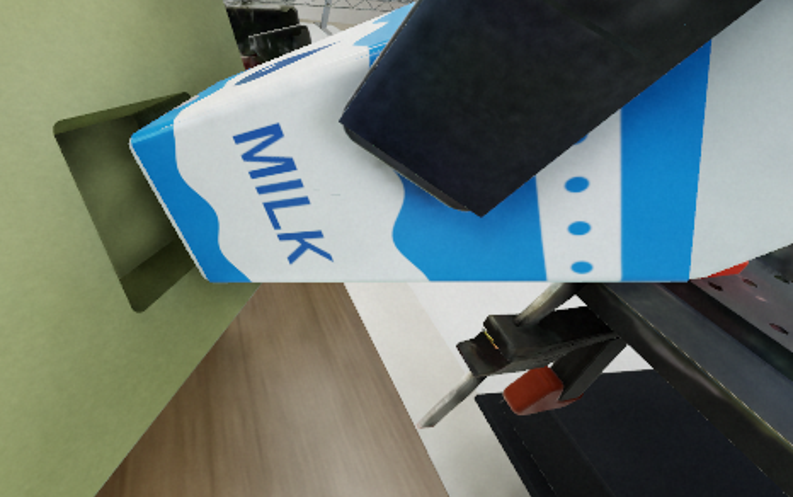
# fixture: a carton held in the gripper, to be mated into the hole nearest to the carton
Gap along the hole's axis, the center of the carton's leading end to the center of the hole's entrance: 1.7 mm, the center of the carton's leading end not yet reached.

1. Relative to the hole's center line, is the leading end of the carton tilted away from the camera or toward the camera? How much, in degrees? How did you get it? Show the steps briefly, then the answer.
If it were straight, the carton would be seen about 50° from end-on
It's seen about 51° from end-on
Its back end leans 51 - 50 = 1° away from the camera, so its leading end points toward the camera
So: Toward, 1°
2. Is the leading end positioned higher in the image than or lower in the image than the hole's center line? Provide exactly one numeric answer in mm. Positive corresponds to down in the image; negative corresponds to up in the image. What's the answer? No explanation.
-0.4
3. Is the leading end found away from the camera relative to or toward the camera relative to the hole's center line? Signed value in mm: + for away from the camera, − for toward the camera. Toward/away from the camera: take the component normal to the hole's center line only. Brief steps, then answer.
Leading end at (207, 177), hole at (166, 188)
Gap along the axis ≈ 1.7 mm
Pushed straight in, it lands at (202, 178)
Its miss has a component of 36.9 px away from the camera
Scale that way ≈ 2.83 px/mm
Offset = 36.9 / 2.83 = 13.0 mm
So: 13.0
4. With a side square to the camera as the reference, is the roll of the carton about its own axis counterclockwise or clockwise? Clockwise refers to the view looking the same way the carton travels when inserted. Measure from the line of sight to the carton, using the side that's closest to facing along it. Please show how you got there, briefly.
Across its leading end, its midline runs from (173, 109) to (236, 235)
Square to the camera, that would run from (191, 105) to (222, 247)
So it's rolled about 22° counterclockwise
So: Counterclockwise
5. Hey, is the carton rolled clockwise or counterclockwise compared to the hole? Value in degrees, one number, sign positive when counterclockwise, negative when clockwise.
10
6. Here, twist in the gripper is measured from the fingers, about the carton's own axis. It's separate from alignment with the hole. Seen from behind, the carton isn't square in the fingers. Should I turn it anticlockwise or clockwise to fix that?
clockwise
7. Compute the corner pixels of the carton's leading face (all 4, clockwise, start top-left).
(119, 141), (211, 86), (261, 199), (202, 283)
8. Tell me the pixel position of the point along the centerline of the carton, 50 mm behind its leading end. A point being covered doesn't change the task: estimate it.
(417, 132)
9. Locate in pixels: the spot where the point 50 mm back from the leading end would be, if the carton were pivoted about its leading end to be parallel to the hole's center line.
(416, 130)
